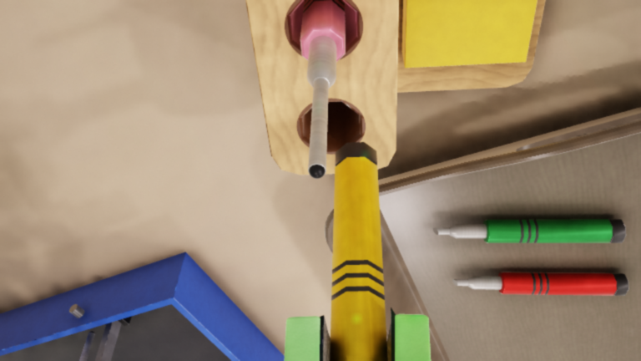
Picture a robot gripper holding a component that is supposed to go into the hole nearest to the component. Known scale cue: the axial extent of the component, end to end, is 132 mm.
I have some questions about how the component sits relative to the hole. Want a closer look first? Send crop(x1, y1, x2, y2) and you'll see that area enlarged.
crop(230, 0, 510, 280)
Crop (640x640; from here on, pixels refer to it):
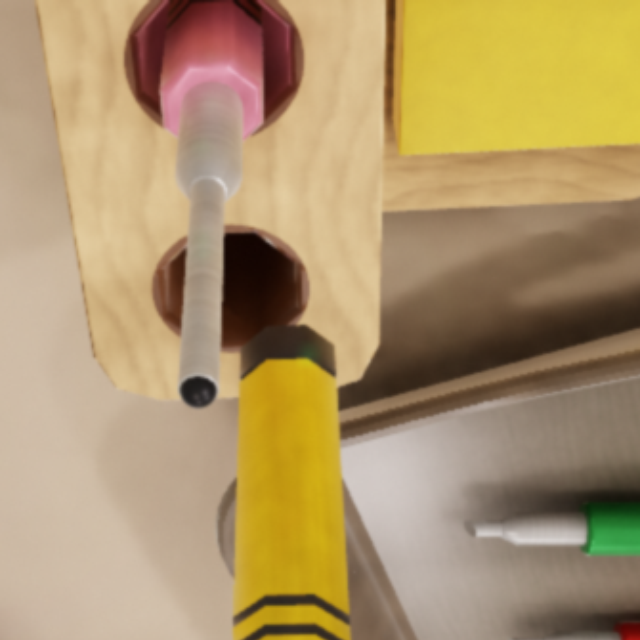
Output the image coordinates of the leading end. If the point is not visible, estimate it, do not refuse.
(287, 356)
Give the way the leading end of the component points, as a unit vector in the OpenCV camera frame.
[0.04, -0.69, 0.73]
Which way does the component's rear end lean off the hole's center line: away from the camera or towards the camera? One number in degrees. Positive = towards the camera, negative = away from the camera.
-2
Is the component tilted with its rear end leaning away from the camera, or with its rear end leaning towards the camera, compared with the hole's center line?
away
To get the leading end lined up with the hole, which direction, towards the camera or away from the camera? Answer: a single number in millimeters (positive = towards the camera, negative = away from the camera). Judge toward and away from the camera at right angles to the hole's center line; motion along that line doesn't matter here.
-4
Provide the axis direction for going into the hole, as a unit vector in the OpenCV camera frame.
[0.03, -0.66, 0.75]
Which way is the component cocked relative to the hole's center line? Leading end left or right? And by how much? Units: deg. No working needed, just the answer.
right, 1°
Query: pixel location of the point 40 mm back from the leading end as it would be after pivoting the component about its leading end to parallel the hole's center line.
(295, 571)
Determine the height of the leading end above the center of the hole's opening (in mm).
21 mm
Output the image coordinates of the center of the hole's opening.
(230, 291)
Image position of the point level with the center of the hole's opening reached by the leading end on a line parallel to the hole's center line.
(285, 269)
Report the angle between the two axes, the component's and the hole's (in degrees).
2°
